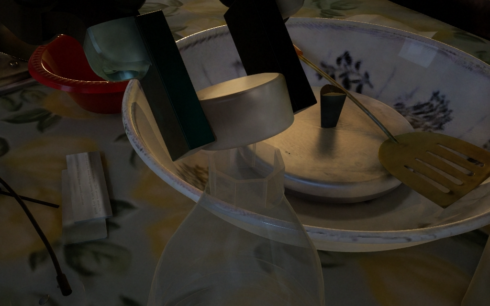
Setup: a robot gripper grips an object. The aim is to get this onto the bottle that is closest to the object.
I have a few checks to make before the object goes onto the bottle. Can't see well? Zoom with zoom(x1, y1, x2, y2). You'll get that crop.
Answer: zoom(140, 70, 320, 250)
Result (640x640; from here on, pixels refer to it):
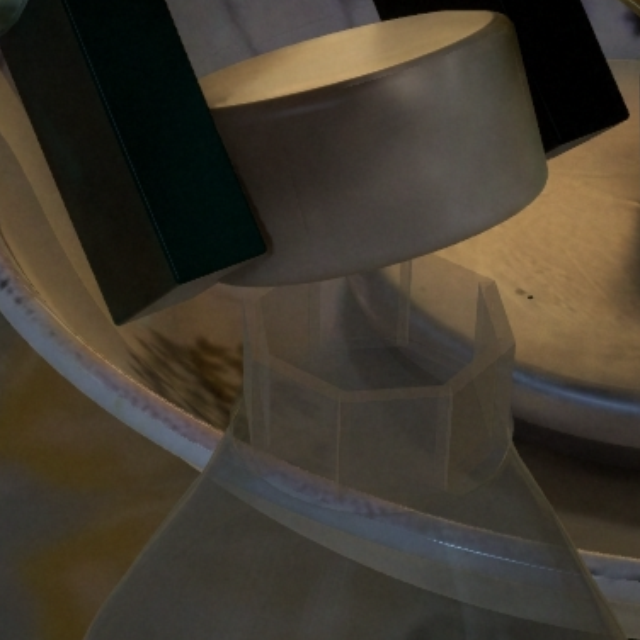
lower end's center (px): (375, 228)
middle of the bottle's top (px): (376, 318)
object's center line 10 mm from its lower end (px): (341, 106)
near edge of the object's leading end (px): (353, 281)
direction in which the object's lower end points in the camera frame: [0.26, 0.93, 0.26]
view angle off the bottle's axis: 54 degrees
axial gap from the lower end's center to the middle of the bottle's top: 10.7 mm
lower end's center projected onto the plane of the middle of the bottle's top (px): (371, 337)

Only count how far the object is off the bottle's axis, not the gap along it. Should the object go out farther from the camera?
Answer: Yes

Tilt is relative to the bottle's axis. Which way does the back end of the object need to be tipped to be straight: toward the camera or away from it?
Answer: The back end needs to be tipped toward the camera.

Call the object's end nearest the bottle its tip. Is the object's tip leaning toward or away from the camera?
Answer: It's leaning toward the camera.
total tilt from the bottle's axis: 26 degrees
